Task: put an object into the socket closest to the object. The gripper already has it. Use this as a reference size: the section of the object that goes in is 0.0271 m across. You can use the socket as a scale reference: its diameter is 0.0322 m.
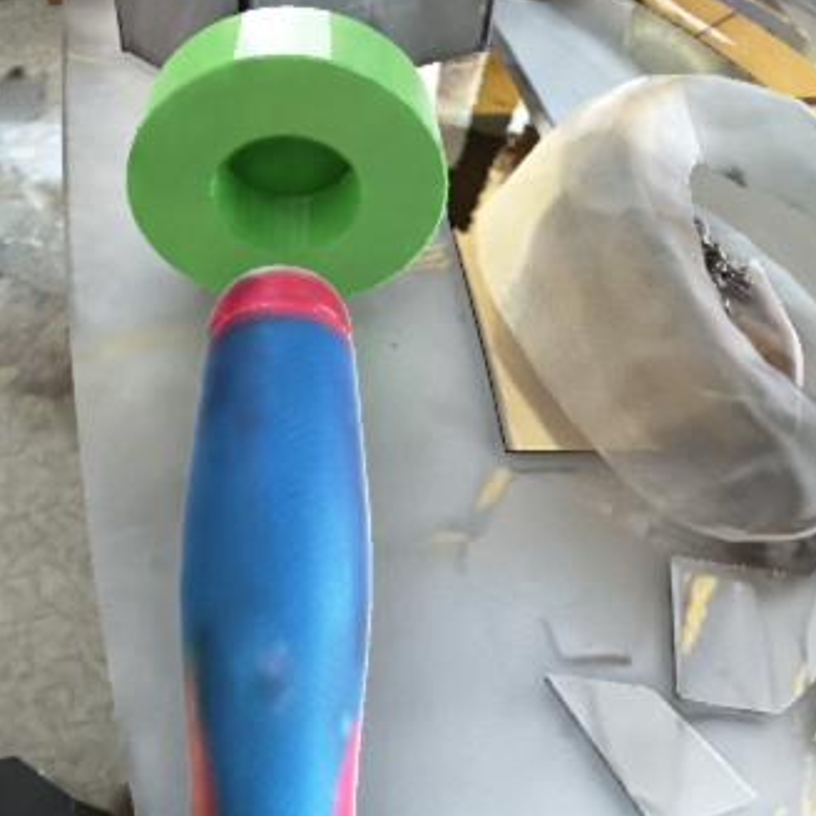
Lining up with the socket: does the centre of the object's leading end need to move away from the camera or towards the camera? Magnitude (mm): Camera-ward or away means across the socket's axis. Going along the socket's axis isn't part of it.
towards, 1.7 mm

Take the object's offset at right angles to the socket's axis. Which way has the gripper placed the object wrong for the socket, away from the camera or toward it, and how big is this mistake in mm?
Away from the camera, 1.7 mm.

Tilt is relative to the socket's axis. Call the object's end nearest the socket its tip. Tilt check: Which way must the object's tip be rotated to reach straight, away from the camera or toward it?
The tip must be rotated 4° away from the camera.

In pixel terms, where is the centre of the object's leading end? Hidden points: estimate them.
(281, 299)

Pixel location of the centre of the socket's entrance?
(285, 196)

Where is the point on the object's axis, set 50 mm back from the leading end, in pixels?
(275, 549)

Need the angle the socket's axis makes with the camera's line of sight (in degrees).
37 degrees

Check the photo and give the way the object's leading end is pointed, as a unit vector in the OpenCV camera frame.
[0.00, -0.92, 0.40]

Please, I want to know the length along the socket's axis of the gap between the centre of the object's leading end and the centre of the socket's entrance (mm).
29.9 mm

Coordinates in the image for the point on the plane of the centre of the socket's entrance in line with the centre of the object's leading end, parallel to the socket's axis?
(286, 203)
